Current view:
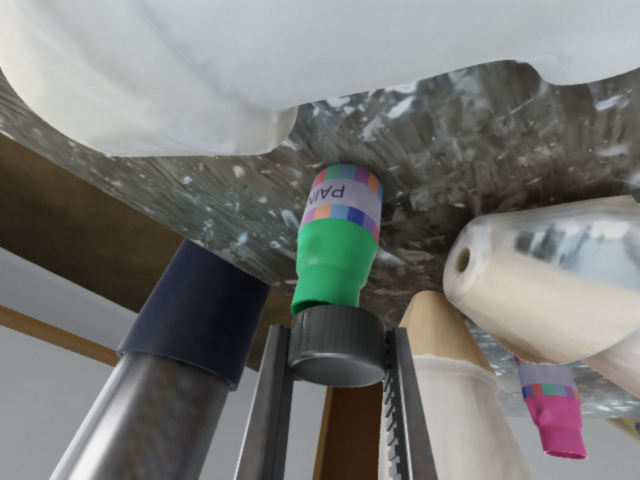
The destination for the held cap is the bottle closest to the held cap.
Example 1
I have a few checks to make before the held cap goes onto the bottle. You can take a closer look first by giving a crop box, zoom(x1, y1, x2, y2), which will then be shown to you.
zoom(220, 220, 390, 390)
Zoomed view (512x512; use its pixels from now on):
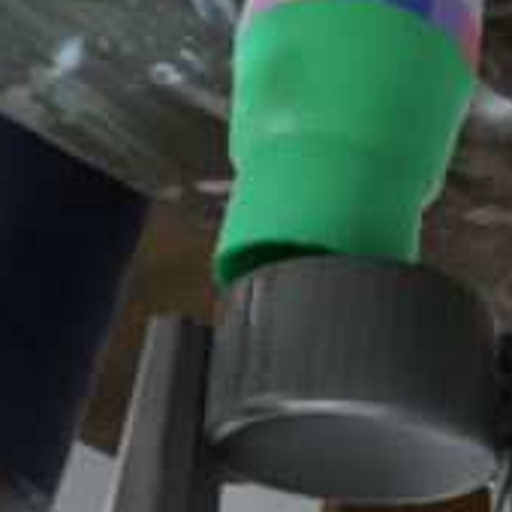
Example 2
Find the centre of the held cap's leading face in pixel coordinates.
(355, 321)
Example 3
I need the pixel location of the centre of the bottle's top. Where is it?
(310, 289)
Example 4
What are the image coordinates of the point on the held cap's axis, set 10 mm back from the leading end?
(352, 399)
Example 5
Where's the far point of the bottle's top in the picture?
(304, 329)
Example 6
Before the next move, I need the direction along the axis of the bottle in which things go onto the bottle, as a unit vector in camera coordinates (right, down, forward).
[0.18, -0.76, 0.62]
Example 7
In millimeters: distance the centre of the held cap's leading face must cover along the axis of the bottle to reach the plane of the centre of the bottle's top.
7 mm
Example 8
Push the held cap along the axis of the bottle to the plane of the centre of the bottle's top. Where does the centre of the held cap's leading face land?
(363, 274)
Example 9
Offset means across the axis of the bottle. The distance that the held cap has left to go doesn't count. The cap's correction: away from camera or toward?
Away from the camera.
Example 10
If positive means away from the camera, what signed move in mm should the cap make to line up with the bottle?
+8 mm
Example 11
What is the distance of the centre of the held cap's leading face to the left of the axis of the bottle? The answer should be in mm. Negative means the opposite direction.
-7
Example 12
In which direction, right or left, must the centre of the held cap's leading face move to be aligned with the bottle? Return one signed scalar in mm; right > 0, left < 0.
-7
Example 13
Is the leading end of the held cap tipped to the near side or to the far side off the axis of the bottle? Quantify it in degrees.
1 degree to the far side
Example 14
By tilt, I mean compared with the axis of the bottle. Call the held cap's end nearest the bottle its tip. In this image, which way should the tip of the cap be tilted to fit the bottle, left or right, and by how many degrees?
Right, 6 degrees
